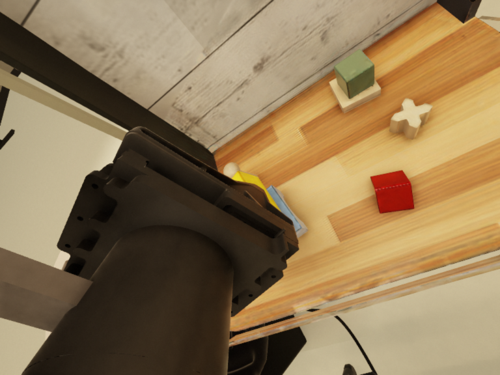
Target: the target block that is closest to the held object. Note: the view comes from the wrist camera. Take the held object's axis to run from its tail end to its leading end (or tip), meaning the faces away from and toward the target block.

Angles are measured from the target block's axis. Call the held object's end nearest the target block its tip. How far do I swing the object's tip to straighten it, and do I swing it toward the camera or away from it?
12°, away from the camera
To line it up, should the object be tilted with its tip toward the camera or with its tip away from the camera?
Tilt it 12° with its tip away from the camera.
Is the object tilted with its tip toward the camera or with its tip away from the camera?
It's tilted 12° with its tip toward the camera.
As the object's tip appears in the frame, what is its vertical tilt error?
Tip tilted up
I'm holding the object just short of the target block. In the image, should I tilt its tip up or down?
Down
